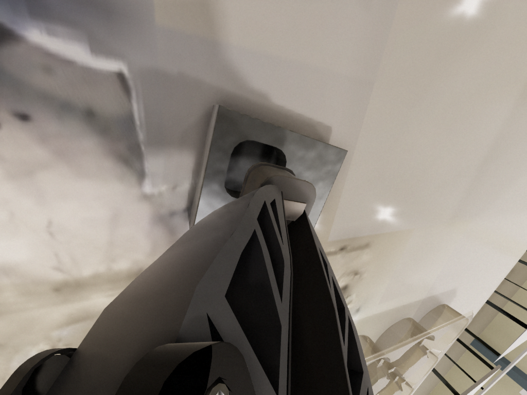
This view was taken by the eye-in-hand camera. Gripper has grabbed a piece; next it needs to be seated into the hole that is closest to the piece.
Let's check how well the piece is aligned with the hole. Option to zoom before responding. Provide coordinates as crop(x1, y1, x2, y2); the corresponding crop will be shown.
crop(180, 100, 330, 250)
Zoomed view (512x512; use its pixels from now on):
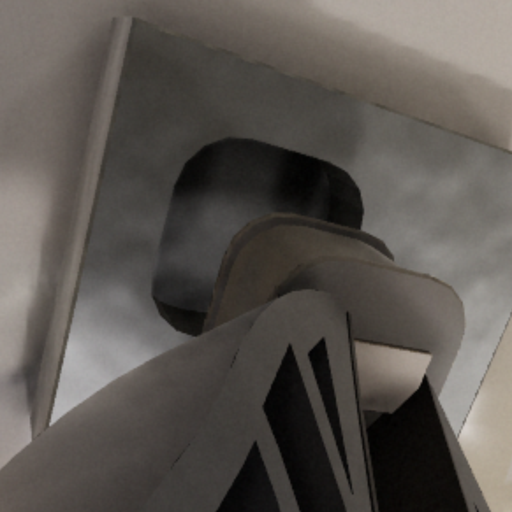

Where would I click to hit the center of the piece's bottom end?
(299, 309)

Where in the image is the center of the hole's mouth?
(261, 251)

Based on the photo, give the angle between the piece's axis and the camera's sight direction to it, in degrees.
30 degrees

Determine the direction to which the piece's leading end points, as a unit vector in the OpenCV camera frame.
[-0.32, -0.41, 0.86]

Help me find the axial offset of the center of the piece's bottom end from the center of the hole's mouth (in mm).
11.1 mm

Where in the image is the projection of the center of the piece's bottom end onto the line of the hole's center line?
(287, 274)

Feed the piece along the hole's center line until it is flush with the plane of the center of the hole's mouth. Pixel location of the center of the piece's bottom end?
(273, 284)

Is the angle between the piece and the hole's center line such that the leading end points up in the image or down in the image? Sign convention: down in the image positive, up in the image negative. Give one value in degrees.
0

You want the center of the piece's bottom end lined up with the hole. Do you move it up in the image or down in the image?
up

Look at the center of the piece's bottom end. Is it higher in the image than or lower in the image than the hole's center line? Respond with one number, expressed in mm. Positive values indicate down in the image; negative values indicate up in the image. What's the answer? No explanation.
5.7
